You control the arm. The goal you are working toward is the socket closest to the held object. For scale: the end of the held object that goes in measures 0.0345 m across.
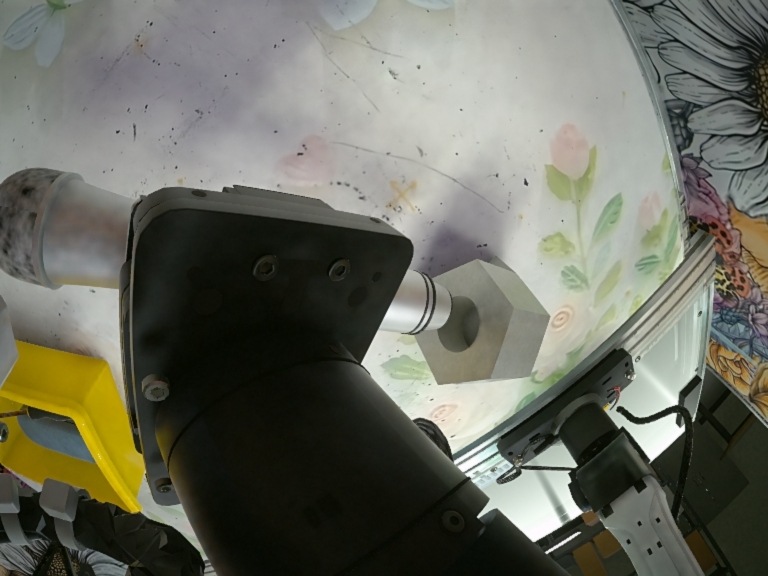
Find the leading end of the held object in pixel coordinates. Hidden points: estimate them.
x=438, y=307
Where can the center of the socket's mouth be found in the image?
x=457, y=323
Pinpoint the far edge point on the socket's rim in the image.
x=437, y=320
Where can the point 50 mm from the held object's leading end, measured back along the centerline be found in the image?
x=360, y=292
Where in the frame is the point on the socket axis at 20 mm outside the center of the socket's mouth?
x=434, y=320
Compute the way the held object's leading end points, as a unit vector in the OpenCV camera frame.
[0.86, 0.18, 0.48]
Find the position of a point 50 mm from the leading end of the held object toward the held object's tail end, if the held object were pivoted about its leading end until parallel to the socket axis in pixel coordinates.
x=364, y=294
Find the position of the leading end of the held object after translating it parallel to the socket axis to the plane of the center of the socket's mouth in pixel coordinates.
x=462, y=312
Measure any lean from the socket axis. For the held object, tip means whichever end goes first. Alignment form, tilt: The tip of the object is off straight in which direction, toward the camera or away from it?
The tip is off straight by 6° toward the camera.
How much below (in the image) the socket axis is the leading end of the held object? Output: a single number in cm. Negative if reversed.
-0.76
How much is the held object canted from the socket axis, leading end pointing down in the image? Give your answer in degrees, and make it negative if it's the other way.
1
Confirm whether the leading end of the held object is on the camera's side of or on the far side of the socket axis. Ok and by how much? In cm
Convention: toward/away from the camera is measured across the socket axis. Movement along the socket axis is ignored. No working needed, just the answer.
camera's side, 0.28 cm
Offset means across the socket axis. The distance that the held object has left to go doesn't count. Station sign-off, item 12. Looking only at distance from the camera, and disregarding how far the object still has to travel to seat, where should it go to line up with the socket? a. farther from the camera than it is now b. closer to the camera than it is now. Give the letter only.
a
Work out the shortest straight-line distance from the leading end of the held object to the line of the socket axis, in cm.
0.81 cm
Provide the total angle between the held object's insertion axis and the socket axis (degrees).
6 degrees
